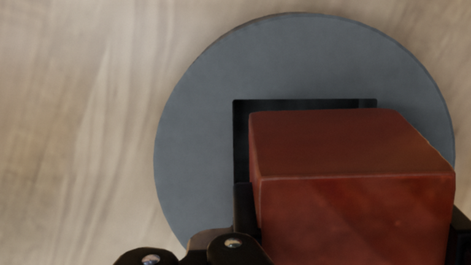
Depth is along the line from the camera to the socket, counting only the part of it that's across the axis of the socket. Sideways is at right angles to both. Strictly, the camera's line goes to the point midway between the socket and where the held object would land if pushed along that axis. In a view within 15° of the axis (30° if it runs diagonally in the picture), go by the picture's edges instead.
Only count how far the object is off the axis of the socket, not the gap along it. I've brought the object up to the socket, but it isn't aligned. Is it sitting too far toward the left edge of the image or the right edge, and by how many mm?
The right edge, 4.2 mm
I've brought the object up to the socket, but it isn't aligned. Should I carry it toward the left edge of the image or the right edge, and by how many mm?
The left edge, 4.2 mm
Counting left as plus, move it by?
4.2 mm
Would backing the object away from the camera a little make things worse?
Yes
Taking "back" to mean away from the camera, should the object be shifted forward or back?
forward
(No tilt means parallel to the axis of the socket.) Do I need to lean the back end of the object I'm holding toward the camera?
Yes.
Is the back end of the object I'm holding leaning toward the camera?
No.
